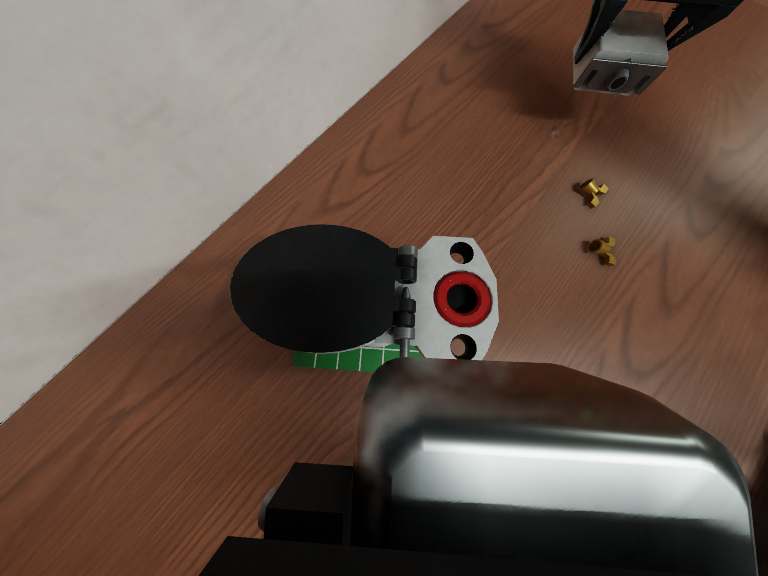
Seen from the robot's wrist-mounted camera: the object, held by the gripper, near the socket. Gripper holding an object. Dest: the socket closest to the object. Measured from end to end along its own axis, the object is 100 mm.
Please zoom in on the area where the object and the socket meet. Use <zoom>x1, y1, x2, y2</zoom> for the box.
<zoom>360, 230, 460, 330</zoom>
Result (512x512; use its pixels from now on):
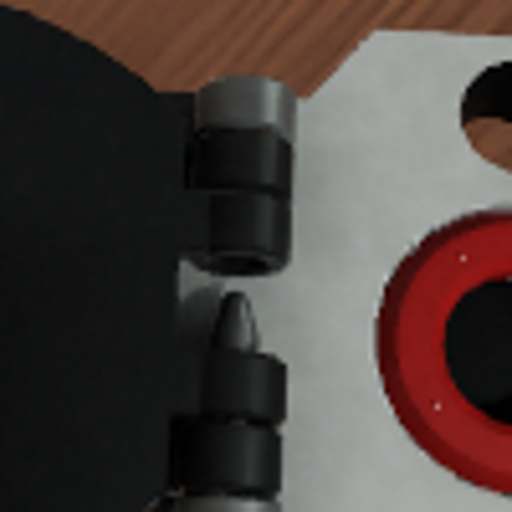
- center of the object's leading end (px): (236, 290)
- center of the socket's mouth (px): (238, 265)
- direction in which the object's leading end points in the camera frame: [0.05, -0.97, 0.24]
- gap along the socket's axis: 3 mm
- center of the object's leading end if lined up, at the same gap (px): (237, 287)
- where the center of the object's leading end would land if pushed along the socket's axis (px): (237, 268)
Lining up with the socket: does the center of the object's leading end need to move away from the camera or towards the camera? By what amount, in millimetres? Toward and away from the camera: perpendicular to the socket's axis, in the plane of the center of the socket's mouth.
Hard to tell from this view: somewhere between 5 mm towards and 6 mm away. A closer look or another angle would help.
